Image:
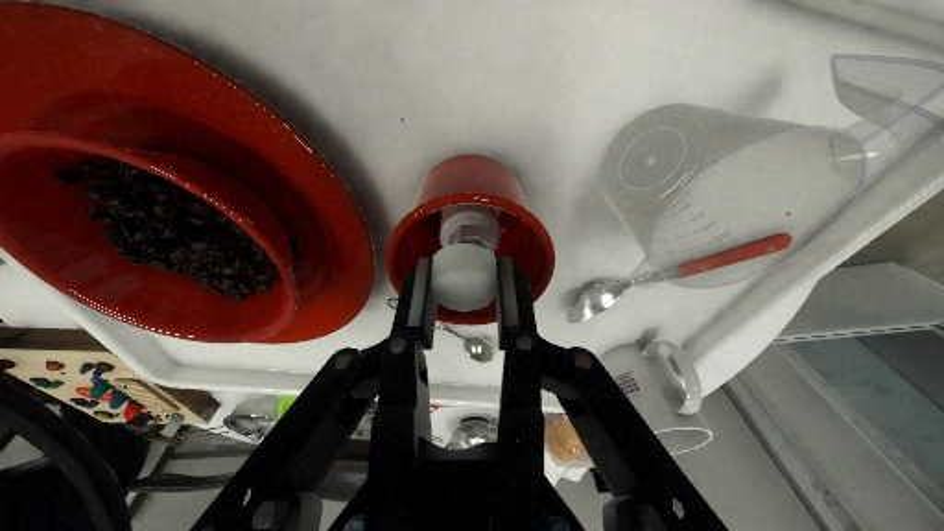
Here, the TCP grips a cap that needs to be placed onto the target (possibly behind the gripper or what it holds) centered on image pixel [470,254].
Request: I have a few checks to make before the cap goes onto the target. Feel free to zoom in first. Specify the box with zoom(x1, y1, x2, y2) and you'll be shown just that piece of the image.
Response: zoom(320, 120, 510, 310)
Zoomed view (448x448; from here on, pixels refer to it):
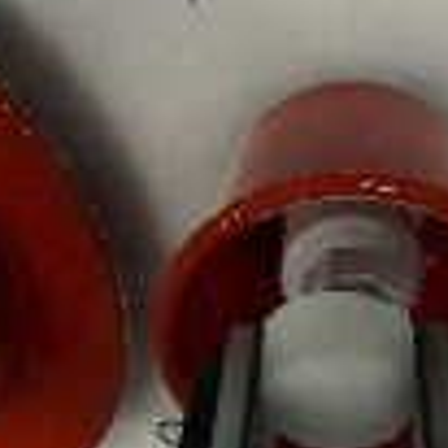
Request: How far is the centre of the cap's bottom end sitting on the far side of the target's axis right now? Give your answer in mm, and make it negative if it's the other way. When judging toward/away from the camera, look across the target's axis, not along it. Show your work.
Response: Leading end at (339, 347), target at (353, 318)
Gap along the axis ≈ 23.5 mm
Pushed straight on, it lands at (340, 281)
Its miss has a component of 37.3 px nearer to the camera
Scale that way ≈ 3.46 px/mm
Offset = 37.3 / 3.46 = 10.8 mm
Answer: -10.8
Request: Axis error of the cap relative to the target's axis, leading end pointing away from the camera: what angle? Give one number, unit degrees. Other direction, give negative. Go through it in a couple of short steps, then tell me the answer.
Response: Leading end at (339, 347)
10 mm back along its center line: (338, 387)
If it were straight, that would be at (338, 380)
The difference has a component of 7.2 px further from the camera
At about 3.82 px/mm, that's 7.2 / 3.82 = 1.9 mm
Its rear end leans asin(1.9 / 10) = 11° that way, so its leading end points nearer to the camera
Answer: -11
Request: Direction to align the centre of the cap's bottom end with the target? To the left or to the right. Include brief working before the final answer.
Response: Leading end at (339, 347), target at (353, 318)
Gap along the axis ≈ 23.5 mm
Pushed straight on, it lands at (340, 281)
Its miss has a component of 13.3 px to the left
Scale that way ≈ 4.25 px/mm
Offset = 13.3 / 4.25 = 3.1 mm
Answer: right
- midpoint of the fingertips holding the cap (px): (340, 352)
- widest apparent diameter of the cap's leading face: 160 px
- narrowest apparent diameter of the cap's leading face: 101 px
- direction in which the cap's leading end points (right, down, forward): [0.01, -0.77, 0.64]
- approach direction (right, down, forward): [-0.01, -0.64, 0.77]
